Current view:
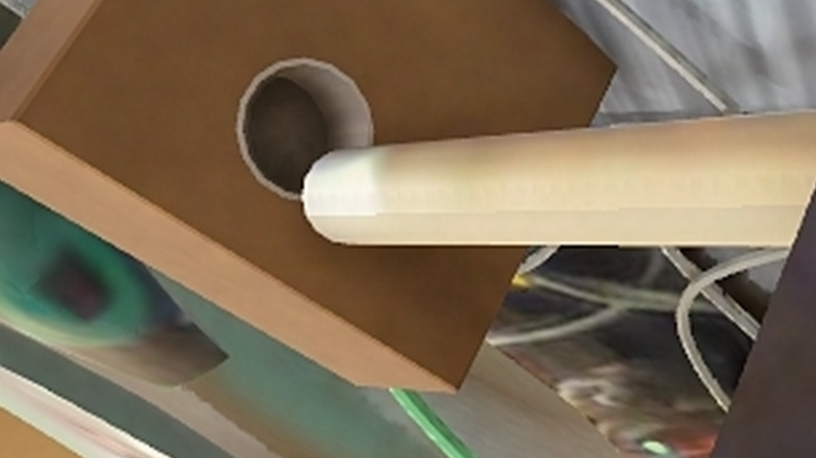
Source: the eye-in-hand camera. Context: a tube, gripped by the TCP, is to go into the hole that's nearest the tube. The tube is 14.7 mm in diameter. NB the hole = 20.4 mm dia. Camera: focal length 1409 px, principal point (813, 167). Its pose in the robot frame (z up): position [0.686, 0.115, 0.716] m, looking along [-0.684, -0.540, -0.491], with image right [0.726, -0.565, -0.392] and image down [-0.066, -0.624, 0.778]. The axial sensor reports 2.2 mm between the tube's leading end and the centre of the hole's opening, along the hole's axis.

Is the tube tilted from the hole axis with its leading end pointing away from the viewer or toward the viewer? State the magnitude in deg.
Toward, 0.6°

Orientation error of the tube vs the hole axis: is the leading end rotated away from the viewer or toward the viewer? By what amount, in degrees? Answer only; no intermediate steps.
Toward, 0.6°

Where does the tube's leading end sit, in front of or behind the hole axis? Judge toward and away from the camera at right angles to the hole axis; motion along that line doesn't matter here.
Behind

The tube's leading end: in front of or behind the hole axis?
Behind

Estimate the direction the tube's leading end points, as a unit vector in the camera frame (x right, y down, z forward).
[-0.74, 0.03, 0.67]

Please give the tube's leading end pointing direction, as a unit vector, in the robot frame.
[-1.00, 0.03, -0.02]

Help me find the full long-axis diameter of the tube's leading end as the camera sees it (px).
95 px

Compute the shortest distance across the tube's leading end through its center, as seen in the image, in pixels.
87 px

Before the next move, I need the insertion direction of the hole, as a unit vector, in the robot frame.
[-1.00, 0.00, 0.00]

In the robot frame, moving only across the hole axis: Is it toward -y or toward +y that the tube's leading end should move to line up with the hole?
+y

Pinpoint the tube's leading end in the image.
(344, 196)

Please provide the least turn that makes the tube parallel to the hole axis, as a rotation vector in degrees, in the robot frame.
[0, 1, 2]

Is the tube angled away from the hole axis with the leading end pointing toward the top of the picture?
Yes

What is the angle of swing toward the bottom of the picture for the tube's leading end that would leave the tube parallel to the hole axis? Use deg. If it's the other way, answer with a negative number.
1.9

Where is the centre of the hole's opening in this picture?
(307, 129)

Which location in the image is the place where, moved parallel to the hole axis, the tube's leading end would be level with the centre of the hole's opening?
(338, 196)

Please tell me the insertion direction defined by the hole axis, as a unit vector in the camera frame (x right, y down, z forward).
[-0.73, 0.07, 0.68]

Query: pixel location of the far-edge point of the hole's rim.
(367, 122)
